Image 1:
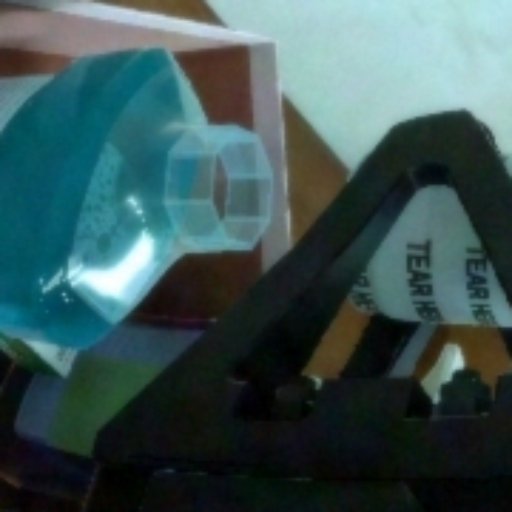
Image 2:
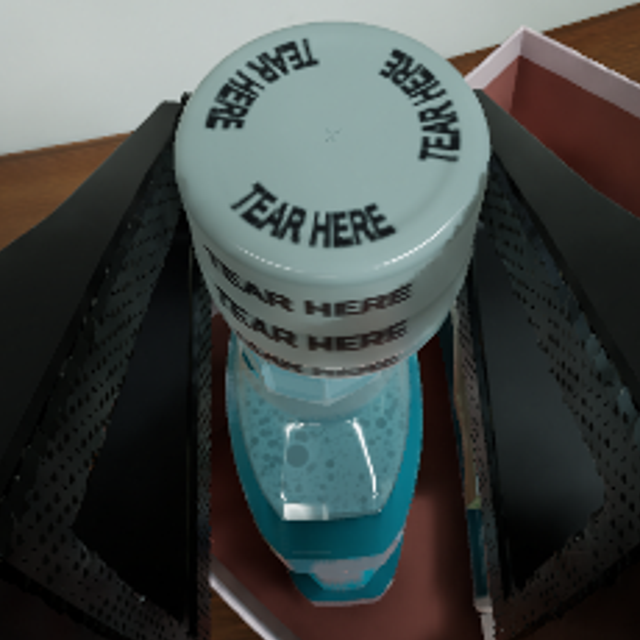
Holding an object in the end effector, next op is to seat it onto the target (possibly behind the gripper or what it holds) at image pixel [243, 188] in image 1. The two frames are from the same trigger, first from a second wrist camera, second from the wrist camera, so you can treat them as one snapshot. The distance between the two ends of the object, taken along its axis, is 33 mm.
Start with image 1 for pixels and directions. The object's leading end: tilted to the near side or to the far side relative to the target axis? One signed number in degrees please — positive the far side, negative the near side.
3

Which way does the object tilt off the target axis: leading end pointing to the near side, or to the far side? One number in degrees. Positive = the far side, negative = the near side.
3

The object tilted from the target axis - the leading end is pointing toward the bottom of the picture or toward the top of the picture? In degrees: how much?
Up, 5°

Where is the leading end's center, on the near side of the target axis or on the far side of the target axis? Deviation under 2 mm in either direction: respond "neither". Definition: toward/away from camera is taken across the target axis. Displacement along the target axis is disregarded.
neither

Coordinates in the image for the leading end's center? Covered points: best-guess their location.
(371, 229)

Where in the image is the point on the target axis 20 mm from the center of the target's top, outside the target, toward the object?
(331, 187)

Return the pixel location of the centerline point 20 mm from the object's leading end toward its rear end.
(472, 237)

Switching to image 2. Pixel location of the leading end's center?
(335, 267)

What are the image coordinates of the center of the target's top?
(314, 312)

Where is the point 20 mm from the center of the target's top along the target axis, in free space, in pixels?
(306, 253)

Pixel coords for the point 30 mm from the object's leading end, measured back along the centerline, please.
(332, 146)

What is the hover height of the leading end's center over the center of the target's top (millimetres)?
28.5 mm

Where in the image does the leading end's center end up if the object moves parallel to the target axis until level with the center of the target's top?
(341, 351)

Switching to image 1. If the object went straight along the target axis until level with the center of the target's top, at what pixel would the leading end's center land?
(240, 229)

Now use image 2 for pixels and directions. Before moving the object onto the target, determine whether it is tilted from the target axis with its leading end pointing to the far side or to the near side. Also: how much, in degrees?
Far side, 6°

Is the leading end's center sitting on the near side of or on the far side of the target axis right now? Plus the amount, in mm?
Near side, 7.6 mm

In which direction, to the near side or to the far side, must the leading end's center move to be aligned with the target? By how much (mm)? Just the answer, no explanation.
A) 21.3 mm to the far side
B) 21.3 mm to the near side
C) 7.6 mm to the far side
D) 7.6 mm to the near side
C
